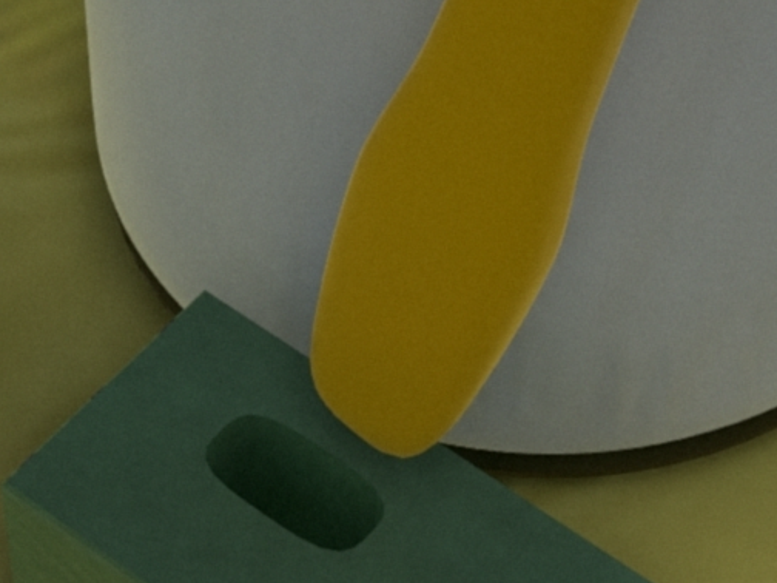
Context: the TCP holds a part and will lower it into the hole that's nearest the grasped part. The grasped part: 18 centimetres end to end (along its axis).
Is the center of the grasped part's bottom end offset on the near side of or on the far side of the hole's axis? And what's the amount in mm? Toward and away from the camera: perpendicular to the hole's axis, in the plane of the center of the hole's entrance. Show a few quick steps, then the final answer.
Lower end at (367, 420), hole at (294, 481)
Gap along the axis ≈ 7.3 mm
Pushed straight in, it lands at (365, 457)
Its miss has a component of 26.7 px to the far side
Scale that way ≈ 7.18 px/mm
Offset = 26.7 / 7.18 = 3.7 mm
So: far side, 3.7 mm
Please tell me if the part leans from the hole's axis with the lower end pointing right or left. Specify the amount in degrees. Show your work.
Lower end at (367, 420)
50 mm back along its center line: (463, 189)
If it were straight, that would be at (379, 134)
The difference has a component of 85.0 px right
At about 10.1 px/mm, that's 85.0 / 10.1 = 8.4 mm
Its upper end leans asin(8.4 / 50) = 10° that way, so its lower end points left
So: left, 10°
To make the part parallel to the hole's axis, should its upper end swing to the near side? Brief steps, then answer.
Lower end at (367, 420)
50 mm back along its center line: (463, 189)
If it were straight, that would be at (379, 134)
The difference has a component of 46.4 px to the near side
At about 7.72 px/mm, that's 46.4 / 7.72 = 6.0 mm
Its upper end leans asin(6.0 / 50) = 7° that way, so its lower end points to the far side
So: no
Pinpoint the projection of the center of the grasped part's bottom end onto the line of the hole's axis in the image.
(294, 445)
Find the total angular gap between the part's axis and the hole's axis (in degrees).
12°
